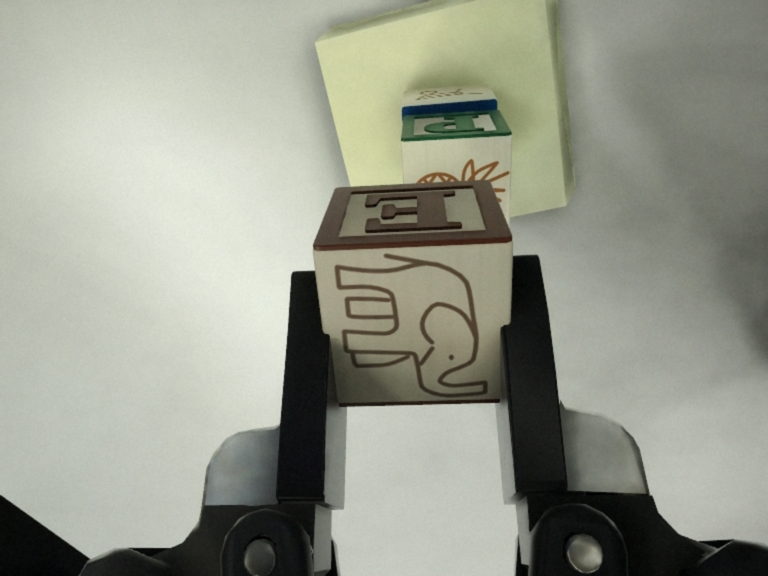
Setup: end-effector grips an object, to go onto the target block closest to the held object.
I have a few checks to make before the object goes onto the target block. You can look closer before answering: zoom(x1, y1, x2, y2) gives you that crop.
zoom(230, 30, 590, 390)
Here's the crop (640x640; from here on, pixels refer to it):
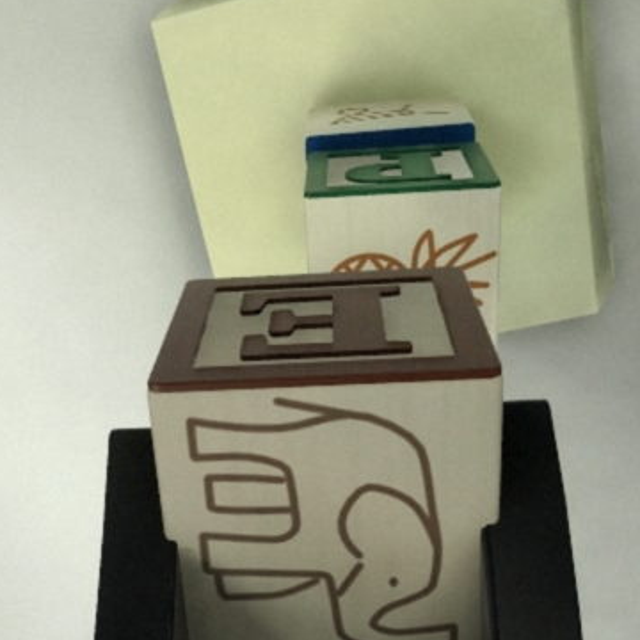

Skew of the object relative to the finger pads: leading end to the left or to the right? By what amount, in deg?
1° left

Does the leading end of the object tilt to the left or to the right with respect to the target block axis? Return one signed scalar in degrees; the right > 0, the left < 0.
-1

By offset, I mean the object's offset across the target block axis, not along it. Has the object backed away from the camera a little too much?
No

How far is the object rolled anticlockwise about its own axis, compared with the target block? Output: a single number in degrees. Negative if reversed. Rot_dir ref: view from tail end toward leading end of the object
0

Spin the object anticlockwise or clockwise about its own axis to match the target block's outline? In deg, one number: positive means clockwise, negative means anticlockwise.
0

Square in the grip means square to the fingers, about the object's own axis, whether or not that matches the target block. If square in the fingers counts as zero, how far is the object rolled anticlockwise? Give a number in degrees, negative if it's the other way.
-1

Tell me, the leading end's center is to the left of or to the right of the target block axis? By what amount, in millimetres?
10.8 mm left

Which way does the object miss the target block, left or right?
left

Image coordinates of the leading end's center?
x=329, y=399

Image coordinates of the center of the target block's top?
x=403, y=283

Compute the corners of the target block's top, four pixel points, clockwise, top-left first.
x=301, y=192, x=503, y=180, x=498, y=367, x=312, y=375

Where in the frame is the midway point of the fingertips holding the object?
x=329, y=452

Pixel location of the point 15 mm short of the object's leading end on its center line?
x=329, y=458

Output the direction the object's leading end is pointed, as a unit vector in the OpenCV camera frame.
[0.04, -0.45, 0.89]

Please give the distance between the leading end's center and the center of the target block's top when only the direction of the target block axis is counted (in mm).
50.1
